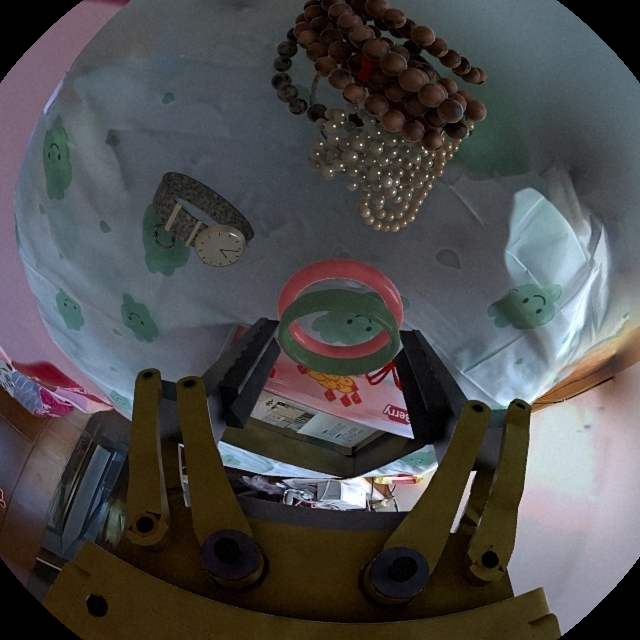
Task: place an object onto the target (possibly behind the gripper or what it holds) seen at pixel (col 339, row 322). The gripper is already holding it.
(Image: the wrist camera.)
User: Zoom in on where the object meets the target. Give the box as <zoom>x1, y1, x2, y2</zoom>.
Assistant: <zoom>240, 170, 460, 390</zoom>
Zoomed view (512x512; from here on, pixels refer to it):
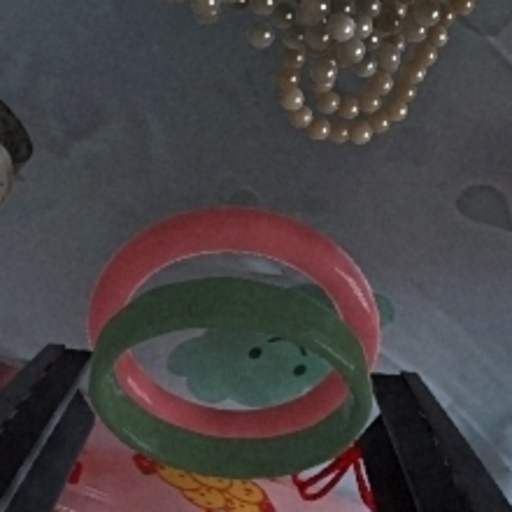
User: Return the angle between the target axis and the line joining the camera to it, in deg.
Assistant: 41.4°
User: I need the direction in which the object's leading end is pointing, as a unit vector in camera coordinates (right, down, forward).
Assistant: [0.13, -0.77, 0.63]
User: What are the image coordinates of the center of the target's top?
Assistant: x=231, y=355
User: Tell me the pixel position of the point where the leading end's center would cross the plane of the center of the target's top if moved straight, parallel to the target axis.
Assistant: x=235, y=326
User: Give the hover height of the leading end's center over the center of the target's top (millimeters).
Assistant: 18 mm
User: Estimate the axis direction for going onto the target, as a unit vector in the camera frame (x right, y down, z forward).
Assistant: [0.11, -0.65, 0.75]
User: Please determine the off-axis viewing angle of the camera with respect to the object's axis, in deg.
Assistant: 52.7°
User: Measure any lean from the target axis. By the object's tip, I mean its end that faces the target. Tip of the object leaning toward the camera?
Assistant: Yes
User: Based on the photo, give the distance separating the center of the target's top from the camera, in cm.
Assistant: 18.1 cm
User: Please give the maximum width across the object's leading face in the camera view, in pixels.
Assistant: 270 px
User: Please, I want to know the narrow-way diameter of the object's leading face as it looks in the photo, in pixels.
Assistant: 168 px
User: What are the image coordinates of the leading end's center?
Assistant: x=231, y=372
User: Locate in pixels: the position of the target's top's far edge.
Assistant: x=222, y=448
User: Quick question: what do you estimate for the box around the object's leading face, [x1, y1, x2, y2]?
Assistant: [98, 274, 367, 442]
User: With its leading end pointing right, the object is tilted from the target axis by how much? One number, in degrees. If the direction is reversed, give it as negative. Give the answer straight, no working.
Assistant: +0.6
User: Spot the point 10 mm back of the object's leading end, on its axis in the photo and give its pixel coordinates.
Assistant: x=228, y=405
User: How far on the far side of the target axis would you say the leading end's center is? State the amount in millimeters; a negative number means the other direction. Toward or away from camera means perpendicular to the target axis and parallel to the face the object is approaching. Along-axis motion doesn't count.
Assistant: -11
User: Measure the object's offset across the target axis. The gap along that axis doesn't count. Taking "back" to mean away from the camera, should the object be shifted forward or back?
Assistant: back
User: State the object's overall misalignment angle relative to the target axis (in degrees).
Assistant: 9.9°
